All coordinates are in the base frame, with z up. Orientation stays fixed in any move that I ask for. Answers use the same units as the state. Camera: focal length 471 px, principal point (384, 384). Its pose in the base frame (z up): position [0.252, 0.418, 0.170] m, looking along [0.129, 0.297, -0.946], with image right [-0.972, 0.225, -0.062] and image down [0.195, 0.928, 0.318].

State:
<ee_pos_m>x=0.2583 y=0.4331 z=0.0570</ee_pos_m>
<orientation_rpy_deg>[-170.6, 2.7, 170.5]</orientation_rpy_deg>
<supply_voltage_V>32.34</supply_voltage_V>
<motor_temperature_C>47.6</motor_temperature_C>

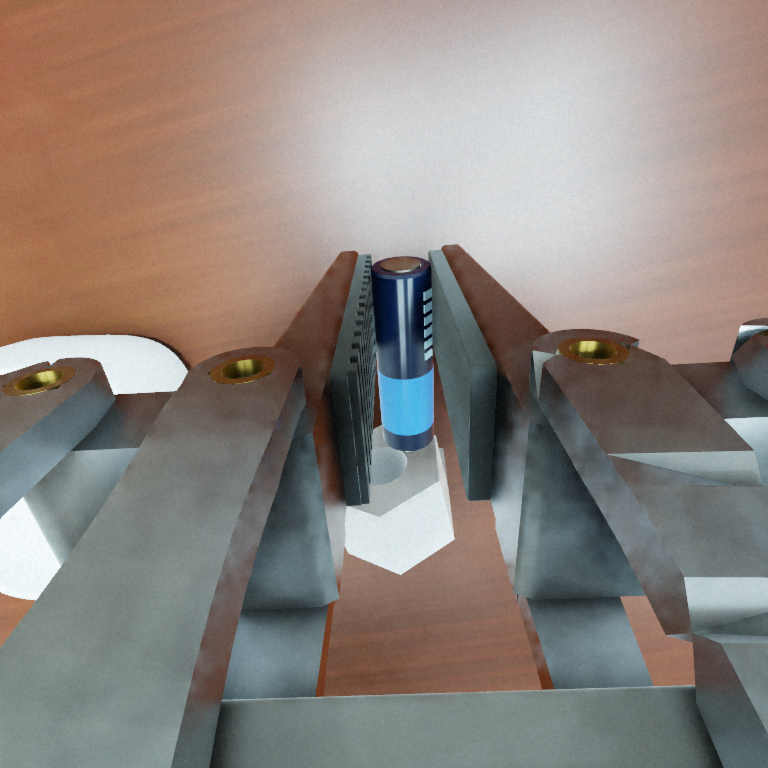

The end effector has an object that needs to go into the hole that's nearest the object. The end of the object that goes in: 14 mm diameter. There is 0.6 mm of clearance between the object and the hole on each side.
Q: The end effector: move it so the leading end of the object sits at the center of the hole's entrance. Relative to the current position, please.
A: x=0.0097 y=0.0075 z=-0.0026
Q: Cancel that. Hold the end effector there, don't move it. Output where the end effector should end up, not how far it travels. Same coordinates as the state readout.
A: x=0.2583 y=0.4331 z=0.0570
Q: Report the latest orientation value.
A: [-170.6, 2.7, 170.5]
